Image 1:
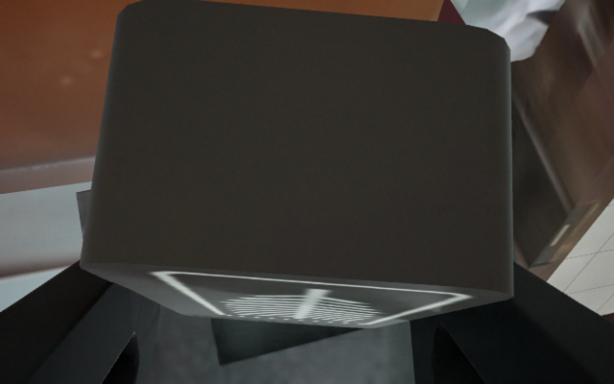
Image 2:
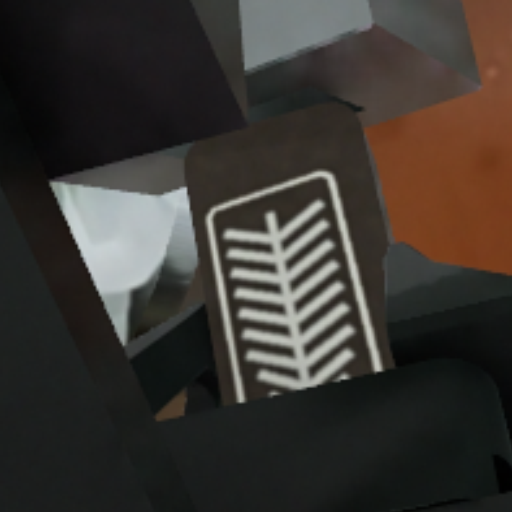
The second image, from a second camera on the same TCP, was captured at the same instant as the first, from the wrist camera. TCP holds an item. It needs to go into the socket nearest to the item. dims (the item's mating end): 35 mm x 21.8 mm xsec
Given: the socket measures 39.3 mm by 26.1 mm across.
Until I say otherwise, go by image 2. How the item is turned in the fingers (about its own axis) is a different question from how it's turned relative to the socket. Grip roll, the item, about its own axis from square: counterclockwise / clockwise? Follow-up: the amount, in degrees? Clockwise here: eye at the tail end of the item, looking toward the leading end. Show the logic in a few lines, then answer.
Across its leading end, its midline runs from [204, 158] to [351, 118]
Square in the fingers, that would run from [205, 158] to [351, 117]
So it's rolled about 1° clockwise
Answer: clockwise, 1°
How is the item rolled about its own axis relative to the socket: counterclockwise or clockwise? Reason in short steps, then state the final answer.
Across its leading end, its midline runs from [204, 158] to [351, 118]
Matched to the socket, that would run from [214, 164] to [344, 110]
So it's rolled about 18° clockwise
Answer: clockwise
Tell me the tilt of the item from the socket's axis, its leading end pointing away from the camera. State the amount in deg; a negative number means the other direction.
7
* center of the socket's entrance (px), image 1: [304, 273]
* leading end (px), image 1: [283, 264]
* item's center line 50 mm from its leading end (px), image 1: [289, 207]
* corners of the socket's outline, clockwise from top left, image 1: [191, 233], [379, 192], [419, 314], [219, 365]
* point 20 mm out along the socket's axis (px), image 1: [314, 245]
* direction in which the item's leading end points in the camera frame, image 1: [-0.05, 0.24, 0.97]
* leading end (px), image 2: [277, 138]
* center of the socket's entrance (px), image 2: [253, 128]
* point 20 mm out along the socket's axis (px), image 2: [273, 225]
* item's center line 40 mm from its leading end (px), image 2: [320, 331]
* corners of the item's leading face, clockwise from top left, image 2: [188, 140], [342, 97], [358, 136], [219, 174]
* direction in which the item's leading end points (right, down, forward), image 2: [-0.21, -0.94, 0.27]
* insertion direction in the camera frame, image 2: [-0.21, -0.97, 0.14]
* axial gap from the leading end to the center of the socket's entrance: 2.9 mm
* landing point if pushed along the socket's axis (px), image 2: [274, 124]
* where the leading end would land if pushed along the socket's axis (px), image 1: [283, 268]
